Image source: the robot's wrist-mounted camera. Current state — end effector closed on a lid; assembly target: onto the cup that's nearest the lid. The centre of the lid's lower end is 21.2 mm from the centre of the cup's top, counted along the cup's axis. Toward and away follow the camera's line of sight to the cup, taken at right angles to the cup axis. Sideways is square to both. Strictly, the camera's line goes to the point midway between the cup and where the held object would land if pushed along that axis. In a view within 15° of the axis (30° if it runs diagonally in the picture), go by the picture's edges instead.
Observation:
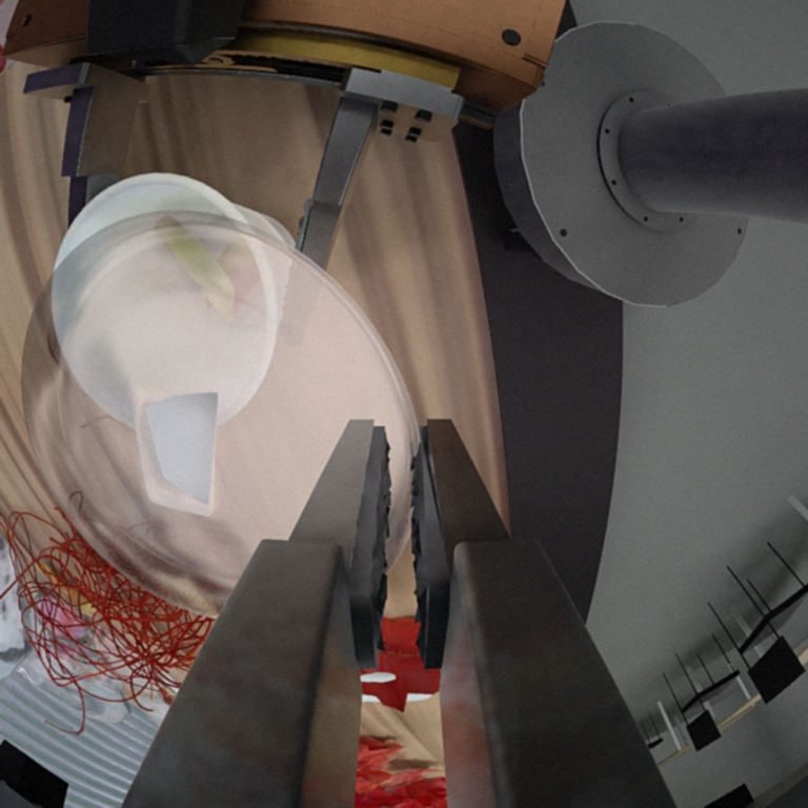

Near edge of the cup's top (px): x=249, y=224
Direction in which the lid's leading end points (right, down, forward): [-0.01, -0.37, 0.93]
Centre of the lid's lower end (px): x=200, y=442
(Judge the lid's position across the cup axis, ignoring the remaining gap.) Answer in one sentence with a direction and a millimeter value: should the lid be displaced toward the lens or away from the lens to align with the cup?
It should be displaced 5 mm away from the lens.
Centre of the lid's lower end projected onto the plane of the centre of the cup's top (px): x=230, y=398
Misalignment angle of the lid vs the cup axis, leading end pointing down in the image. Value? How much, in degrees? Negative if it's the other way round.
6
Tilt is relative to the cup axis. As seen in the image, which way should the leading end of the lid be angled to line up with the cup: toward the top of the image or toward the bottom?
top
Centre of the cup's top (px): x=145, y=316
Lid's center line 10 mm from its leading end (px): x=178, y=466
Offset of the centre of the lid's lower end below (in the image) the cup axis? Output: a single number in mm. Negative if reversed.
31
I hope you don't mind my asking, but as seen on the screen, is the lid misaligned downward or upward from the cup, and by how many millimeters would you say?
Downward, 31 mm
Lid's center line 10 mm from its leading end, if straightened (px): x=182, y=470
